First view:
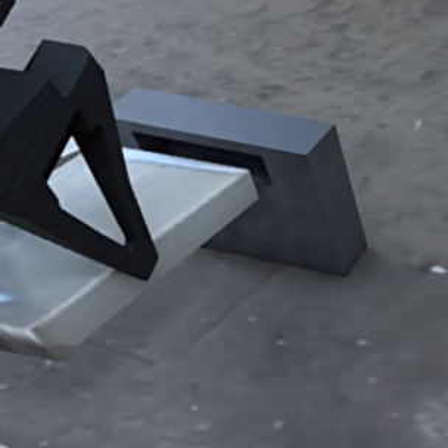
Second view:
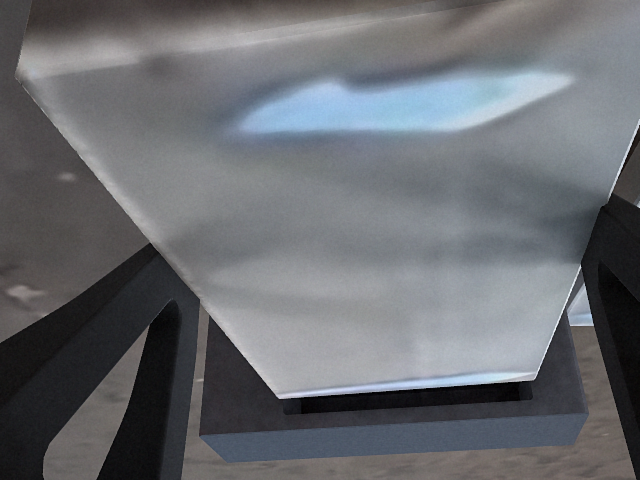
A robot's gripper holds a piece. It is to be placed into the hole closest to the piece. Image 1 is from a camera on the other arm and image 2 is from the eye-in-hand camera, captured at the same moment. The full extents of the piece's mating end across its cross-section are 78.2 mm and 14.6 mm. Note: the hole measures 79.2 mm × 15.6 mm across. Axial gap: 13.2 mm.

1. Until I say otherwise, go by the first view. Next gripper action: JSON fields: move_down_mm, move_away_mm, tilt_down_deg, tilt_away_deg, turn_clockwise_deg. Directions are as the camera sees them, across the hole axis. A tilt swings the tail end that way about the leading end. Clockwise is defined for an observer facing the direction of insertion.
{"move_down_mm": -0.5, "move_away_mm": -0.2, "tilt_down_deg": 4, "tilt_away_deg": 3, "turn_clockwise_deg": 0}
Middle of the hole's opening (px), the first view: (202,159)
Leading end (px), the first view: (190,172)
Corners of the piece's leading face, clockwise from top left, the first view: (118,144), (249,169), (260,198), (134,174)
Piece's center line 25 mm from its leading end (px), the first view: (161,192)
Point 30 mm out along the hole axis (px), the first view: (171,187)
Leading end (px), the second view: (400,367)
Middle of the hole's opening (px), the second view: (403,384)
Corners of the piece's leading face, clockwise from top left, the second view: (277,354), (525,335), (533,382), (277,399)
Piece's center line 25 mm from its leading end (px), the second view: (394,341)
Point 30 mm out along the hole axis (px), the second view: (397,347)
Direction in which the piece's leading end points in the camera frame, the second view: [0.17, 0.45, 0.88]
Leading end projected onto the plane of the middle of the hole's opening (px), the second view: (403,382)
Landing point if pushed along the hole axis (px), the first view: (203,160)
